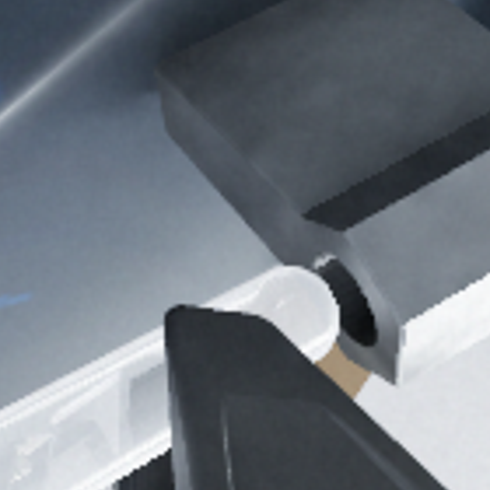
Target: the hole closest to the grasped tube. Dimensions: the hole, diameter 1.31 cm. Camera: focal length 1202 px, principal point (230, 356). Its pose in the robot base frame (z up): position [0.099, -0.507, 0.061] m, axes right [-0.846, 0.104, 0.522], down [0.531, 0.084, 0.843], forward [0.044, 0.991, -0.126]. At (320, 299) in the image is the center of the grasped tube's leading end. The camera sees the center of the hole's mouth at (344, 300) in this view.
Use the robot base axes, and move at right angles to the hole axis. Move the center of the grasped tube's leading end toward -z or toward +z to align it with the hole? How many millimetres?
2.1 mm +z
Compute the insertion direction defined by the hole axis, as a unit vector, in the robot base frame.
[-0.96, 0.30, 0.00]
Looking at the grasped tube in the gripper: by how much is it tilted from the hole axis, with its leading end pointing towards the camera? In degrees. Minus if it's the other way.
-19
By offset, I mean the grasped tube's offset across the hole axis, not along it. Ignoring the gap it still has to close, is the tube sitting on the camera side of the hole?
No
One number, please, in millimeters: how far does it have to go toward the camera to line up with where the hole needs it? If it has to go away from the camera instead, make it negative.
+4.0 mm
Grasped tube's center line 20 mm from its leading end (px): (201, 366)
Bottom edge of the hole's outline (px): (371, 347)
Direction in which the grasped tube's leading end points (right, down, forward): [0.72, -0.41, 0.56]
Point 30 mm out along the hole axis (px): (131, 423)
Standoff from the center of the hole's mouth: 1.3 mm
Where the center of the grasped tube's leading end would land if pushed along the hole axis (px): (328, 294)
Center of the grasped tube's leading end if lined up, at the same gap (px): (336, 305)
